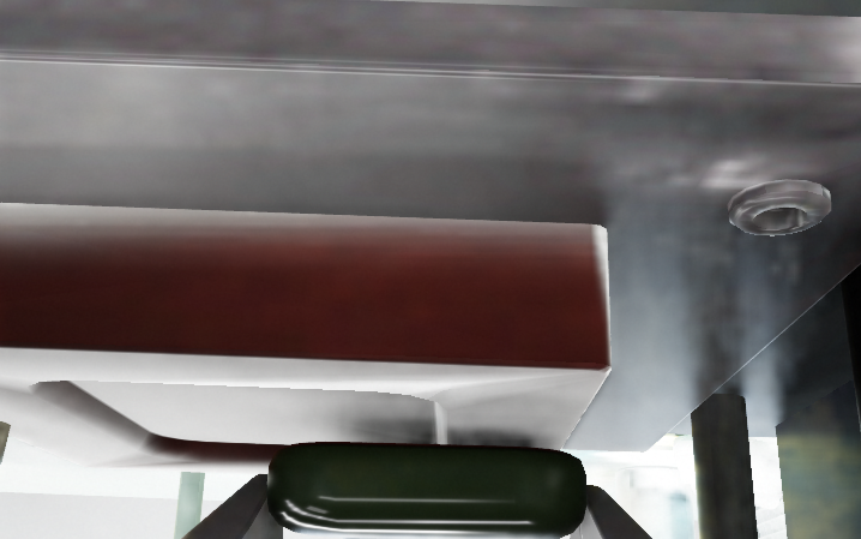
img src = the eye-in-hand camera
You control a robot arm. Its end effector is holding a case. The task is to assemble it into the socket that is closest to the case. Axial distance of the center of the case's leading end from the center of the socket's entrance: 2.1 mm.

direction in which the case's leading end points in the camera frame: [0.03, -0.95, 0.32]
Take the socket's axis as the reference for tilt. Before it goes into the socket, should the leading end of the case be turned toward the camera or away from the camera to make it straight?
away
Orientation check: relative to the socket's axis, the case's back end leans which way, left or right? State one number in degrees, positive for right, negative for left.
1.1
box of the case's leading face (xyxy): [258, 437, 594, 477]
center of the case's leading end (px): (431, 461)
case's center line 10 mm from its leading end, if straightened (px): (427, 536)
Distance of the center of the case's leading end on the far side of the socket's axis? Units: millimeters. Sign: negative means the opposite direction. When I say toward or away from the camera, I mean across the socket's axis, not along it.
1.6
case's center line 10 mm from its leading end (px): (428, 537)
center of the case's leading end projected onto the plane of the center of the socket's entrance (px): (432, 446)
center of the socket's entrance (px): (269, 433)
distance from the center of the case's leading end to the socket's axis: 22.2 mm
